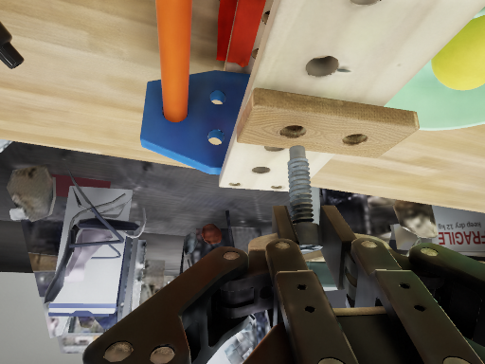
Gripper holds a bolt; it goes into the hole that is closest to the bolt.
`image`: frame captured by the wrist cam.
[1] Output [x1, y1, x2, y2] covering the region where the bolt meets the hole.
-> [230, 100, 360, 230]
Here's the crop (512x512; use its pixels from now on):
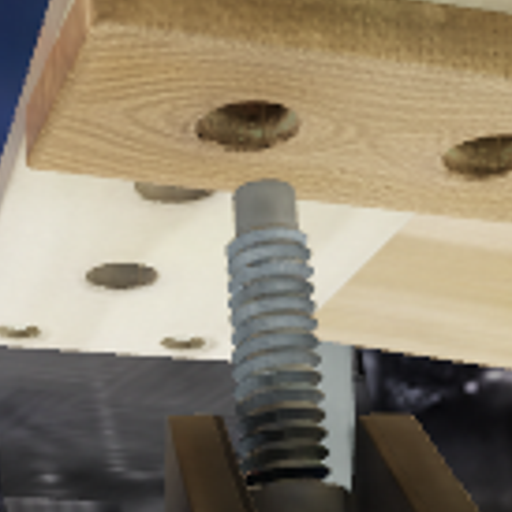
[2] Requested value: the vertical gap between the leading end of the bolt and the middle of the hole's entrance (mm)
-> 9.0 mm
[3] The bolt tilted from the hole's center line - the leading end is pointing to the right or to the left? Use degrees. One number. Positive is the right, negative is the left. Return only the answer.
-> -1
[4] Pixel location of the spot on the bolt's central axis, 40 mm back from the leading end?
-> [285, 483]
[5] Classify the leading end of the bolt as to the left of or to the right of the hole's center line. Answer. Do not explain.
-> right
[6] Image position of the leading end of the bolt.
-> [263, 191]
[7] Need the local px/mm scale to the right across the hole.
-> 7.5
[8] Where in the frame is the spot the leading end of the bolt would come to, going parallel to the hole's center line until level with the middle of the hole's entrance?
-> [260, 131]
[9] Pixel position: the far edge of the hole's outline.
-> [249, 149]
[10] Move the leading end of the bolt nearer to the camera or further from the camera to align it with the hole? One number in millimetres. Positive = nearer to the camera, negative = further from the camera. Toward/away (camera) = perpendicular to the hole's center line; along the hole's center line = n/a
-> 1.3
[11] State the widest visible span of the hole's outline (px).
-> 100 px
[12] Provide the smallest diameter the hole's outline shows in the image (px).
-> 47 px
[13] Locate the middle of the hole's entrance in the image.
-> [247, 127]
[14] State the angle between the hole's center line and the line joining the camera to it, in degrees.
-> 62 degrees
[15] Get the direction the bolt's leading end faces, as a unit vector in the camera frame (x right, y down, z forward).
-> [-0.01, -0.94, 0.35]
